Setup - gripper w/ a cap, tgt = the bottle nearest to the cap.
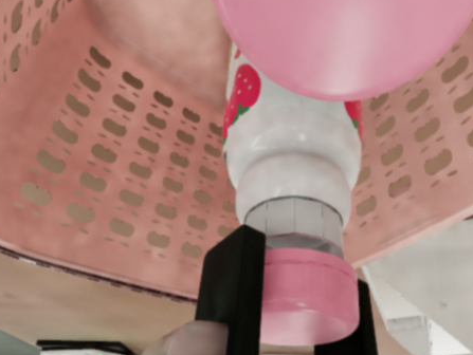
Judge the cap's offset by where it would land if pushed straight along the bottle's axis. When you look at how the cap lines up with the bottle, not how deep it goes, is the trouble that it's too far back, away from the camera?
No
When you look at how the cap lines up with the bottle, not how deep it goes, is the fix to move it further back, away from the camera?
Yes
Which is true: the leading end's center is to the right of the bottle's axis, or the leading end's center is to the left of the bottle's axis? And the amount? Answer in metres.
left, 0.0001 m
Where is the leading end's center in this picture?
(293, 279)
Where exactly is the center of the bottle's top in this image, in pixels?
(293, 261)
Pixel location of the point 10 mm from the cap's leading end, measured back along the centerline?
(292, 309)
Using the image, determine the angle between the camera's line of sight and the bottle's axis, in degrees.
61°
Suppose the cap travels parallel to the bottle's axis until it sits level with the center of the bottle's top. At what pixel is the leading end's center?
(293, 256)
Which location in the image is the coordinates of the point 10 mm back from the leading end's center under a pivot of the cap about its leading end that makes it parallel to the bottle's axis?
(292, 309)
